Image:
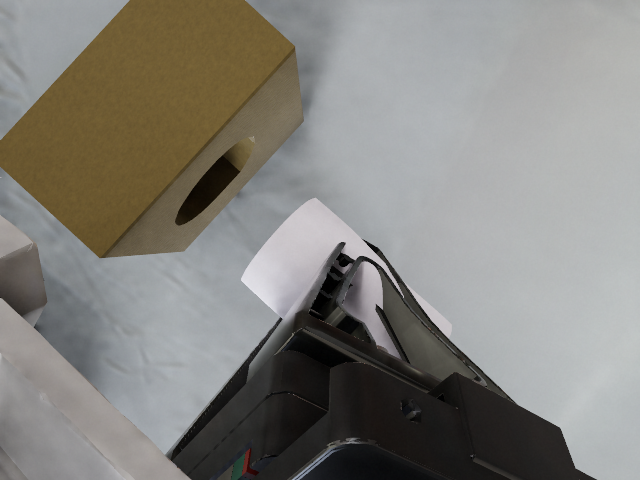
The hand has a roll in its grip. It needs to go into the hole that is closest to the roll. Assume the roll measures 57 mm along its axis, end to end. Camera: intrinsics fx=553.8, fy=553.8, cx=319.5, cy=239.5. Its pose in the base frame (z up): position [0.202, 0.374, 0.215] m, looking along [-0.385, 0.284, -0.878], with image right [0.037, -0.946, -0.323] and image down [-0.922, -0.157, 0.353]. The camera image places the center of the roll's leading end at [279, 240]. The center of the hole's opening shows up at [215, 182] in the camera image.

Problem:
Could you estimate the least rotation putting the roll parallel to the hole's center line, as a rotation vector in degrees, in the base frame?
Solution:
[3, -2, -3]

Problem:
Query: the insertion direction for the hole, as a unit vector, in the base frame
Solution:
[0.60, 0.80, 0.00]

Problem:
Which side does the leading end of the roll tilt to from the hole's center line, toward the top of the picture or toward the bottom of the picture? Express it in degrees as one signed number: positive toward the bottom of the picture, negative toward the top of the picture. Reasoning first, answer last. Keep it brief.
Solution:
Leading end at [279, 240]
30 mm back along its center line: [349, 304]
If it were straight, that would be at [349, 304]
The difference has a component of 0.0 px toward the top of the picture
At about 3.19 px/mm, that's 0.0 / 3.19 = 0.0 mm
Its rear end leans asin(0.0 / 30) = 0° that way
Final answer: 0

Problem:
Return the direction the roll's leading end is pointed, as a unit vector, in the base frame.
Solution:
[0.56, 0.83, -0.07]

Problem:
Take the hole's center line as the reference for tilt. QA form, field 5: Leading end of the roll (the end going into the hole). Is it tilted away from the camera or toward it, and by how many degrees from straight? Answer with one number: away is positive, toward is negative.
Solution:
5°

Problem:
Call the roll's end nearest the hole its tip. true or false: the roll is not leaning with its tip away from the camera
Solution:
false

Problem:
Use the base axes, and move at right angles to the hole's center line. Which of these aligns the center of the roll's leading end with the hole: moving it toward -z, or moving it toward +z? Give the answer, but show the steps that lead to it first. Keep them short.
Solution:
Move toward the bottom of the picture ≈ 0.1 mm, along [-0.68, 0.51, 0.52]
Move further from the camera ≈ 3.2 mm, along [-0.42, 0.31, -0.85]
z: 0.1 × 0.52 + 3.2 × -0.85 = -2.7 mm
Final answer: -z

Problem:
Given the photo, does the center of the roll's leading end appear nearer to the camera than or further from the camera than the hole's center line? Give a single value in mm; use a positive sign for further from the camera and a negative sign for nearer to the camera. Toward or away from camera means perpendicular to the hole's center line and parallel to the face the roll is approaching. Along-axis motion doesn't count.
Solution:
-3.2

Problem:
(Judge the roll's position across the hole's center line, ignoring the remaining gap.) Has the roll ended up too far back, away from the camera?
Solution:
No

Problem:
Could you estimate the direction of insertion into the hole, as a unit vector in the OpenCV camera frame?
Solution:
[-0.74, -0.68, 0.00]

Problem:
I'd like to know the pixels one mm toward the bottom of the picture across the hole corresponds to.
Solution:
3.1

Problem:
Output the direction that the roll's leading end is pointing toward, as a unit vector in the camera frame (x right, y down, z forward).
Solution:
[-0.74, -0.67, 0.08]

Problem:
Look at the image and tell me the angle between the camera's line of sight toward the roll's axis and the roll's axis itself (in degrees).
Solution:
82°

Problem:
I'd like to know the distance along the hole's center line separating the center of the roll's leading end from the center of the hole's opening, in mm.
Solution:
27.8 mm

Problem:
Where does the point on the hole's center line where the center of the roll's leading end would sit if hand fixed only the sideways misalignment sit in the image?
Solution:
[279, 240]

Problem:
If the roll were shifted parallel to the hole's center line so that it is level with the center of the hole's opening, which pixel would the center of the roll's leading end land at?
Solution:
[214, 180]
